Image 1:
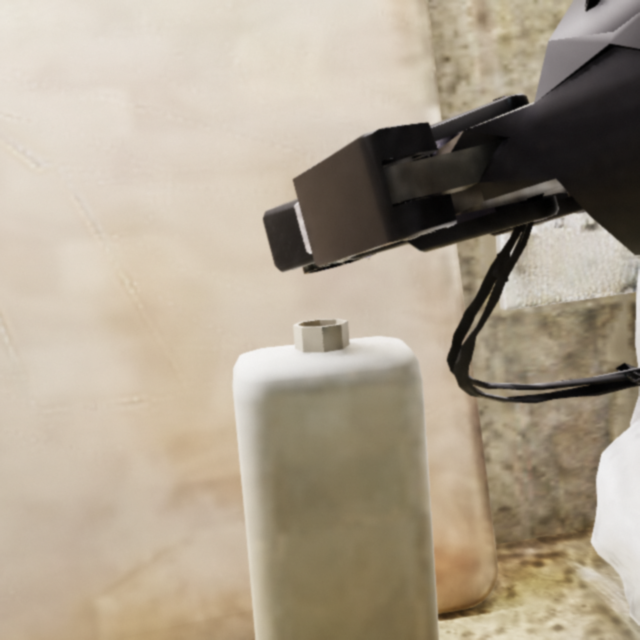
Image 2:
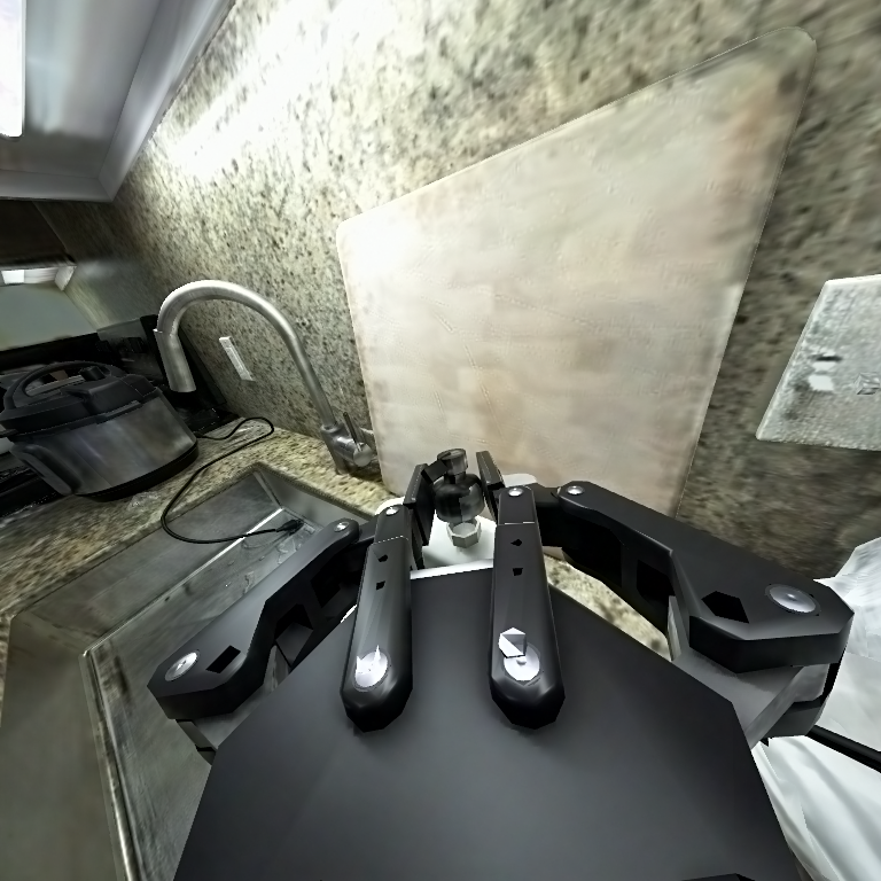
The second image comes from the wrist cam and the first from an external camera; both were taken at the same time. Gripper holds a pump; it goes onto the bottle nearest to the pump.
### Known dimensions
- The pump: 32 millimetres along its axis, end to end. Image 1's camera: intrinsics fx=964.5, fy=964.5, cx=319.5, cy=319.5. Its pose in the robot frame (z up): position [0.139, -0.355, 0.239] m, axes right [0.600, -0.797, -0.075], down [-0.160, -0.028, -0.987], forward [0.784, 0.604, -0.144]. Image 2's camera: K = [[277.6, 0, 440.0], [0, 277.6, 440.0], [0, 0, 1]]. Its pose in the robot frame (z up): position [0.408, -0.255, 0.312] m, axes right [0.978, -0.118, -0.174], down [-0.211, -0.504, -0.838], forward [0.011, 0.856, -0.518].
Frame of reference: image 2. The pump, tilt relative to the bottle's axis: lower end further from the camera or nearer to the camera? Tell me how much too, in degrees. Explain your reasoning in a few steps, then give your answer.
If it were straight, the pump would be seen about 44° from end-on
It's seen about 60° from end-on
Its back end leans 60 - 44 = 16° further from the camera, so its lower end points nearer to the camera
Answer: Nearer, 16°
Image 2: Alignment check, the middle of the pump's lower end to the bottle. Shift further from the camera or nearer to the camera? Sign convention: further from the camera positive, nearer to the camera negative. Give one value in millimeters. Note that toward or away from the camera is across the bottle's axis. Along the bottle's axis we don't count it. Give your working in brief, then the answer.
Image 2: lower end at [460, 509], bottle at [462, 523]
Image 1: lower end at [336, 266], bottle at [320, 323]
Let g be the gap along the axis, d the offset away from image 2's camera, and s the offset to the right in image 2
s ≈ 0.3 mm
In image 2 it looks 7.0 mm out along the axis: 0.66 g + 0.75 d = 7.0
In image 1 it looks 19.5 mm out along the axis: 0.99 g + 0.09 d + 0.11 s = 19.5
Solving: g = 20.5 mm, d = -8.7 mm
Answer: 8.7
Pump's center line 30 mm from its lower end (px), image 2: [451, 454]
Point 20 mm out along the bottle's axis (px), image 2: [457, 498]
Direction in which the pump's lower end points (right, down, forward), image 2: [0.17, 0.95, 0.27]
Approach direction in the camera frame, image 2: [0.17, 0.84, 0.52]
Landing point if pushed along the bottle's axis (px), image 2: [465, 536]
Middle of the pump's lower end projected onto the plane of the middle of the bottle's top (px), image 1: [340, 323]
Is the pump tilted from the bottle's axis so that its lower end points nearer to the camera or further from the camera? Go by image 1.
Nearer
